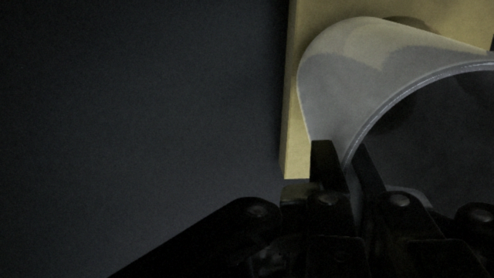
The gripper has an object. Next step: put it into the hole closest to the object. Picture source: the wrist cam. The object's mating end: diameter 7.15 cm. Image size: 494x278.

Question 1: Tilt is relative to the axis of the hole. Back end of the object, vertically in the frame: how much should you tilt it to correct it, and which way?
3.0°, down
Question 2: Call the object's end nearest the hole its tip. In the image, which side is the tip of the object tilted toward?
Right
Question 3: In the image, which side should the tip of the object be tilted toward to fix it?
Left
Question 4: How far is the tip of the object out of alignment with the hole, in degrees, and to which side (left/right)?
2.1 degrees, right
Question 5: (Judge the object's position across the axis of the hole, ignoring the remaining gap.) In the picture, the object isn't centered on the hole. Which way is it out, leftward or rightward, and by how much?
Leftward, 20.9 mm
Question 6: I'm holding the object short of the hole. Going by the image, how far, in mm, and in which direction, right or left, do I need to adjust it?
20.9 mm, right
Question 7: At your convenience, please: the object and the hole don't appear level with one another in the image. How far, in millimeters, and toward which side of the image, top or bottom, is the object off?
Toward the top, 3.4 mm
